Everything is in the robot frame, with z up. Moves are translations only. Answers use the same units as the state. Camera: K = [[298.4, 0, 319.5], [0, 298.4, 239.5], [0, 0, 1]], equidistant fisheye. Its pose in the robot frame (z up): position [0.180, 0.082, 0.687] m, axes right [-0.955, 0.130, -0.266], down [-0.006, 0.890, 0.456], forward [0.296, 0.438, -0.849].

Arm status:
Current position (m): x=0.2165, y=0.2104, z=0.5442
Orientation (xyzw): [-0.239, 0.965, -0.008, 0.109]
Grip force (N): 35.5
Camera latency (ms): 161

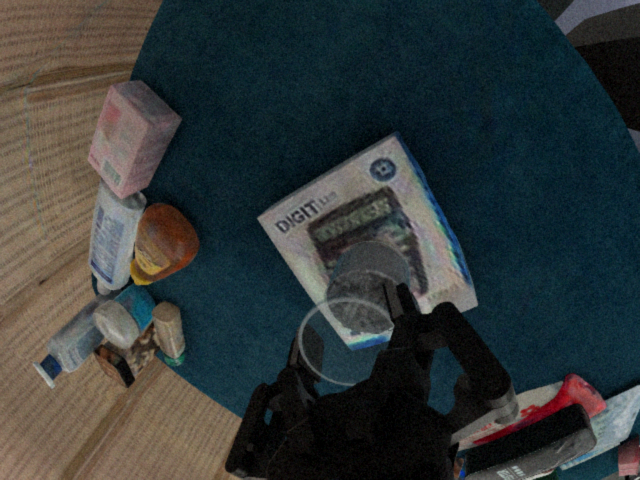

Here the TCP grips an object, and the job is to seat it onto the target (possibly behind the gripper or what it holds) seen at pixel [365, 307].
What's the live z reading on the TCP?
0.5442
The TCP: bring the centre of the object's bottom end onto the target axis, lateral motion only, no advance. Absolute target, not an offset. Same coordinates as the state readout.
x=0.2126, y=0.2114, z=0.5442
